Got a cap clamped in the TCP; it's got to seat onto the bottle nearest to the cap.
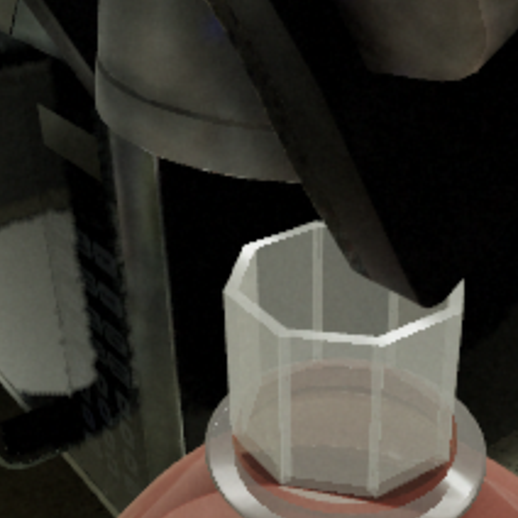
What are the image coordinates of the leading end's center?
x=269, y=113
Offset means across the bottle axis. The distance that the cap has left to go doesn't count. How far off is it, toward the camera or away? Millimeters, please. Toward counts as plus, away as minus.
+7.3 mm
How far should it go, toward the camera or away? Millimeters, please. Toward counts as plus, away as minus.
-7.3 mm
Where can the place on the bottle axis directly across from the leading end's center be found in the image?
x=348, y=84
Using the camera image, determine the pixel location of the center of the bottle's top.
x=345, y=276
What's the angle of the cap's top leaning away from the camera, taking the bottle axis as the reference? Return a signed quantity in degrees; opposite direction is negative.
1
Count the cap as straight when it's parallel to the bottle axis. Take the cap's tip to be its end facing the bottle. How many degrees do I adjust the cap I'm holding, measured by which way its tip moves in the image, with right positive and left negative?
7°
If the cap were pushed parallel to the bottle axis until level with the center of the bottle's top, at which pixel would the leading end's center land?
x=275, y=312
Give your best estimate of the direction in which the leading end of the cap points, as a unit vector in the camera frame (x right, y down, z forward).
[-0.07, 0.87, 0.48]
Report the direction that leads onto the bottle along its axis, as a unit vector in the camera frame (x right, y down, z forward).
[0.06, 0.87, 0.49]
